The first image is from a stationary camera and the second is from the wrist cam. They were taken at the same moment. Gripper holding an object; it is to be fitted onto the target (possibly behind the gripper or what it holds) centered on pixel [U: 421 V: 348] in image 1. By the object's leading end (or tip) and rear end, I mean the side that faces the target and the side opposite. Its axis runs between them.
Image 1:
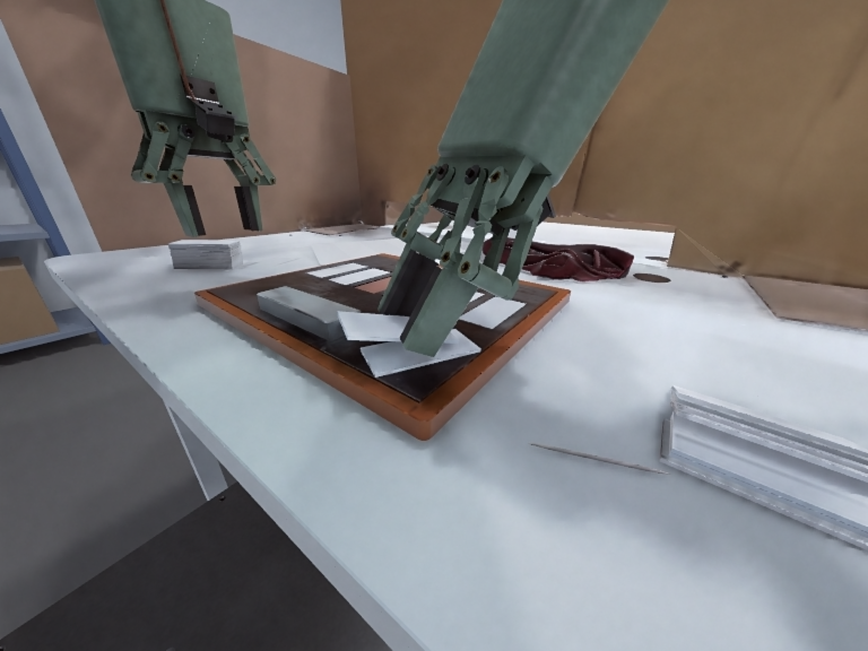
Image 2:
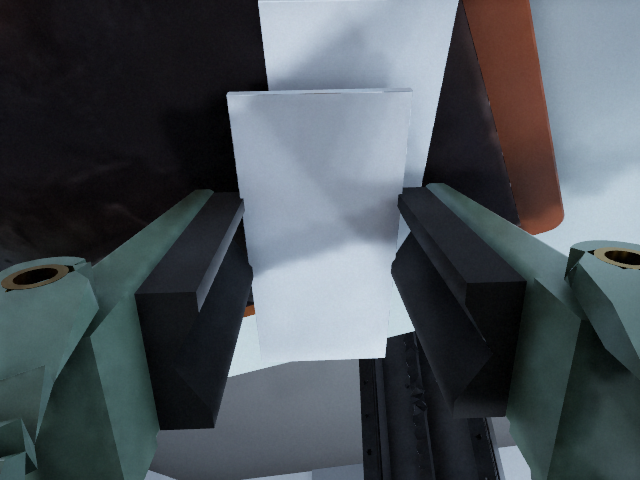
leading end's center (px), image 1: (398, 329)
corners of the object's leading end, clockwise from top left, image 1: (336, 314), (435, 321), (458, 343), (347, 339)
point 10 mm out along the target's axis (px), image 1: (421, 335)
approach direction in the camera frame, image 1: [-0.02, 0.91, 0.42]
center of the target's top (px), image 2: (351, 168)
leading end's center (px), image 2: (321, 248)
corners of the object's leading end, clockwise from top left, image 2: (227, 91), (410, 87), (383, 351), (262, 356)
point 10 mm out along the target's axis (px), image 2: (352, 197)
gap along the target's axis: 13.9 mm
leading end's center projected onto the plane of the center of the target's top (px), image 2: (322, 207)
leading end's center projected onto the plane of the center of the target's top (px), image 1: (399, 347)
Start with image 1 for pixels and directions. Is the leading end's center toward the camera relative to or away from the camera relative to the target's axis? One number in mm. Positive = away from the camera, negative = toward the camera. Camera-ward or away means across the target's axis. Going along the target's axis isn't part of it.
1.5
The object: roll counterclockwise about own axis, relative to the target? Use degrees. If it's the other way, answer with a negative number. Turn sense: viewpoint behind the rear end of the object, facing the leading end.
-0.6
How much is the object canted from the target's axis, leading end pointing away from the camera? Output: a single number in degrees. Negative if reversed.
-2.1
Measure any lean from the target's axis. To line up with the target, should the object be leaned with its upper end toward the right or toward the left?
Its upper end should be leaned toward the left.
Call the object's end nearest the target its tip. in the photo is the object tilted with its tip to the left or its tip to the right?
left
